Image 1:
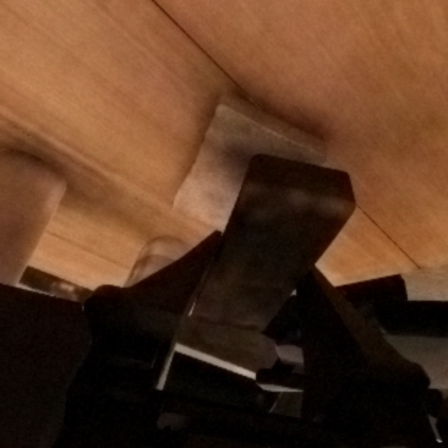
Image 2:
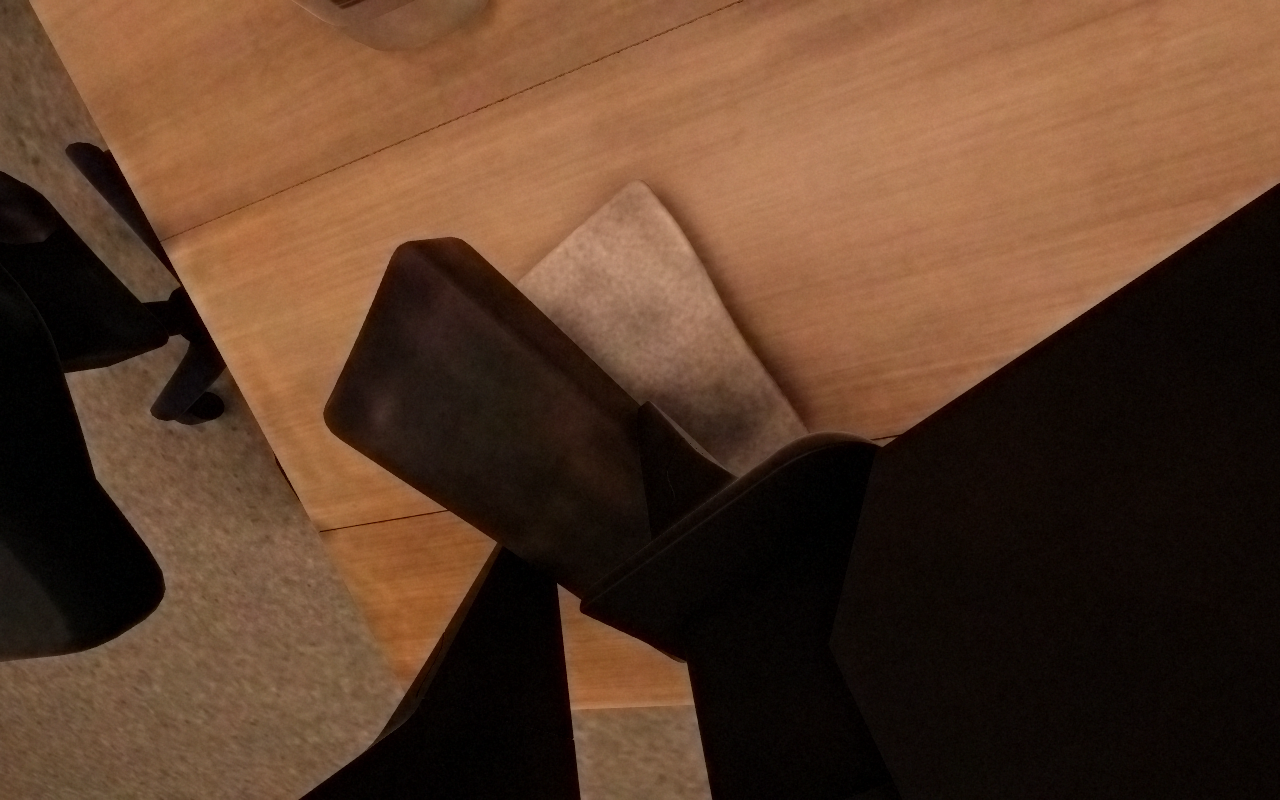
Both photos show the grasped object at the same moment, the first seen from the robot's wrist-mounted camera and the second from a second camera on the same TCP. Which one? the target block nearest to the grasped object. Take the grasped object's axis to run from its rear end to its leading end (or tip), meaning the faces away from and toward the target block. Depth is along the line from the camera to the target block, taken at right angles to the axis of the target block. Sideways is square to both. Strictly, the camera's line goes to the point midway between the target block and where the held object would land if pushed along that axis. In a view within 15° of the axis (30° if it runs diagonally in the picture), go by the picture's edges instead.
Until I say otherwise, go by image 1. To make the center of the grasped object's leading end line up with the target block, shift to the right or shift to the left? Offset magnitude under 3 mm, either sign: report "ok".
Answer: left
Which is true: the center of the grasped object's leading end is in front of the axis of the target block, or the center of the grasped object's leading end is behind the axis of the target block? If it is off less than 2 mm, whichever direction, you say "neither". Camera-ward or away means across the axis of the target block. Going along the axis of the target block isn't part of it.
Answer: behind
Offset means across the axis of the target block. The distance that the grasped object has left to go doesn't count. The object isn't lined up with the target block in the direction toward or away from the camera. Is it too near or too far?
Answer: Too far
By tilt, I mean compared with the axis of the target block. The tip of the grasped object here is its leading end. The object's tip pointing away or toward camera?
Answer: away
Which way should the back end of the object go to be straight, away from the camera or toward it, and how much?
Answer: Away from the camera, 11 degrees.
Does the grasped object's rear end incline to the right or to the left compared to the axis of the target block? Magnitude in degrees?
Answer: right, 1°
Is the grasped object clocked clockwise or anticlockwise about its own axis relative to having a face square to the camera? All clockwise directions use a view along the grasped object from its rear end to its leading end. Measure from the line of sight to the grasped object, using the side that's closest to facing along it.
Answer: clockwise
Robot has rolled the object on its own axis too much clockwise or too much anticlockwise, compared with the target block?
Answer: anticlockwise
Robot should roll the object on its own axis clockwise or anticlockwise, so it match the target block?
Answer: clockwise
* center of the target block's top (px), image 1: (237, 189)
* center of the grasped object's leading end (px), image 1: (262, 238)
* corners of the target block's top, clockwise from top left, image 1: (217, 105), (329, 160), (249, 240), (168, 210)
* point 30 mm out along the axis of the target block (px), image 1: (226, 226)
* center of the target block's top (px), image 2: (654, 380)
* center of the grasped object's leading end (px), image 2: (591, 457)
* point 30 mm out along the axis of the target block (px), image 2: (643, 406)
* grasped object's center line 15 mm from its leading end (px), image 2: (585, 487)
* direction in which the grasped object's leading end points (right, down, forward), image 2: [-0.01, -0.43, 0.90]
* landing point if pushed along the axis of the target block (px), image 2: (612, 420)
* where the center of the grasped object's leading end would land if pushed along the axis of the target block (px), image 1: (269, 198)
